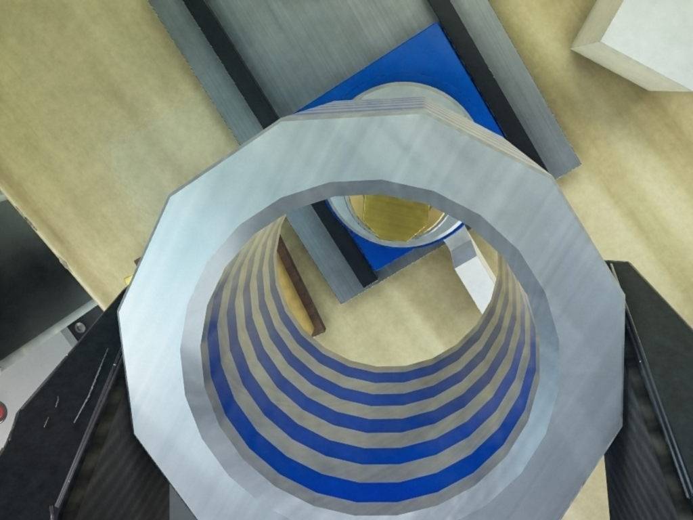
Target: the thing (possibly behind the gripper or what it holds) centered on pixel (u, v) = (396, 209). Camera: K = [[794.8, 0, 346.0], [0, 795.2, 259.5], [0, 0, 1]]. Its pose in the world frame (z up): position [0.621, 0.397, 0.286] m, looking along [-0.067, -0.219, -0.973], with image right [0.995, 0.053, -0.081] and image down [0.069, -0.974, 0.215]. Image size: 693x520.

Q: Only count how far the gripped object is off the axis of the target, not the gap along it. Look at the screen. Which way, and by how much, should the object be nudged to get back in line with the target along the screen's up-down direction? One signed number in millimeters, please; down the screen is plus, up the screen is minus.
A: -4 mm
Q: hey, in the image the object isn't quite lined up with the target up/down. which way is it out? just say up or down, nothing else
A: down
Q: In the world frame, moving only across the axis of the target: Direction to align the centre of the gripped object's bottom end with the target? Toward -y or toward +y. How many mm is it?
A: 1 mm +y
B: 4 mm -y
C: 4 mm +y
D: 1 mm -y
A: C
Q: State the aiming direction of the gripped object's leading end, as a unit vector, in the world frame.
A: [0.01, 0.01, -1.00]
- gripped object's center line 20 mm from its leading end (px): (379, 297)
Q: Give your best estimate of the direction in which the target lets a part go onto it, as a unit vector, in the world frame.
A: [0.00, 0.00, -1.00]
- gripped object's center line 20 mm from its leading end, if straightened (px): (381, 295)
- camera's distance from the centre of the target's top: 13.8 cm
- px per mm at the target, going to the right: 5.8
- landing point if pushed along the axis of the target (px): (390, 231)
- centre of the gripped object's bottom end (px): (386, 259)
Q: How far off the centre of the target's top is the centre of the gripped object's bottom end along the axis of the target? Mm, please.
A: Hard to tell when looking along the axis: about 14 to 29 mm. A side view would help.
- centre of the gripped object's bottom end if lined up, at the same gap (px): (393, 234)
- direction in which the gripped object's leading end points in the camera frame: [0.09, -0.23, 0.97]
